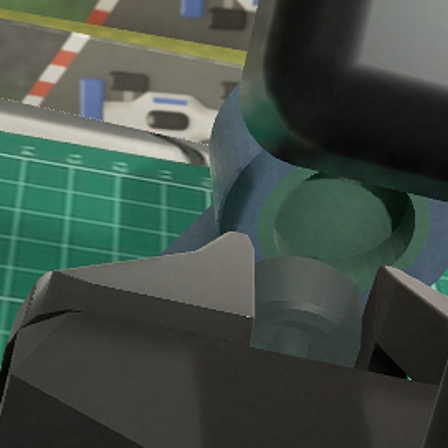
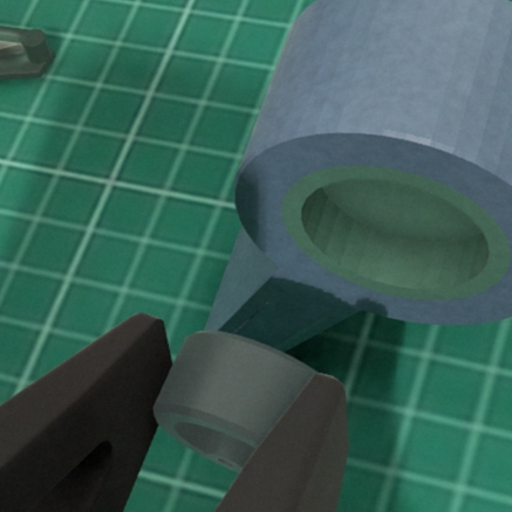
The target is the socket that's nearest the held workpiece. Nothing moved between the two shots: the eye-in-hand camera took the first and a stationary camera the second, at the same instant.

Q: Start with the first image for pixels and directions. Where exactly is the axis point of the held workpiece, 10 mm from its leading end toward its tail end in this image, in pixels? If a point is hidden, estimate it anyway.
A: (289, 351)
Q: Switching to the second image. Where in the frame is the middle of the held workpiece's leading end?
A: (266, 369)
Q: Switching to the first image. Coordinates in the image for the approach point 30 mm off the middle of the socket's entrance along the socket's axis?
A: (372, 341)
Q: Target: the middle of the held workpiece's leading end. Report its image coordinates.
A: (293, 304)
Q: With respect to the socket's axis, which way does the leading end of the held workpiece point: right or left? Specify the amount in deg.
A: Right, 10.6 deg
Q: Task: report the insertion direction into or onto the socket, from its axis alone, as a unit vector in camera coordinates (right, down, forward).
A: [-0.19, -0.61, 0.77]
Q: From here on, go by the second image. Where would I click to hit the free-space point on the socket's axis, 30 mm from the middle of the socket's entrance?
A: (331, 447)
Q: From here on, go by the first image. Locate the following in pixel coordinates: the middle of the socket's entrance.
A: (345, 227)
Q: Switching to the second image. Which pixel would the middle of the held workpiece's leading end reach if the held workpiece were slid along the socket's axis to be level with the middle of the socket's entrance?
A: (312, 229)
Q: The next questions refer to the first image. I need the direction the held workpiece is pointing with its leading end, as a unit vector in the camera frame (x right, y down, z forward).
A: [-0.02, -0.69, 0.73]
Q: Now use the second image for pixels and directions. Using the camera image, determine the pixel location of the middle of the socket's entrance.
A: (393, 236)
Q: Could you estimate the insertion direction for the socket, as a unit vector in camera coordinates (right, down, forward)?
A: [0.32, -0.81, 0.49]
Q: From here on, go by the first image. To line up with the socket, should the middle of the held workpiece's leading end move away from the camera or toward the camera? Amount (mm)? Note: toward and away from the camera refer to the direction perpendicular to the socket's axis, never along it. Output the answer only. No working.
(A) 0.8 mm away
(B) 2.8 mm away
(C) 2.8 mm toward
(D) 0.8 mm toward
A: B
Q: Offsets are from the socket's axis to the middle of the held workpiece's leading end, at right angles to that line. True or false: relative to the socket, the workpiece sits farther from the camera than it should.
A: False
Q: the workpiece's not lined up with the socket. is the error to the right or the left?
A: to the left
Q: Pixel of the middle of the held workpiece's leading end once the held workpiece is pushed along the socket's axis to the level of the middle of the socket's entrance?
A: (280, 225)
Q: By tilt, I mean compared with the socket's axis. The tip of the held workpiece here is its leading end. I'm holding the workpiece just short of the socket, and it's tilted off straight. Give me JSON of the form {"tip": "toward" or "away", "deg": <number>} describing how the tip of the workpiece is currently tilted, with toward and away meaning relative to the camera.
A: {"tip": "toward", "deg": 4.3}
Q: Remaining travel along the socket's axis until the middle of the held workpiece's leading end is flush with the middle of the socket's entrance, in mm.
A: 21.1 mm
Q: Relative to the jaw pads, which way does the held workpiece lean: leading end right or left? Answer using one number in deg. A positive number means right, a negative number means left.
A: 0.0
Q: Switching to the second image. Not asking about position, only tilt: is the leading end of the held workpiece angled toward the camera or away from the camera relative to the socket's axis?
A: Toward
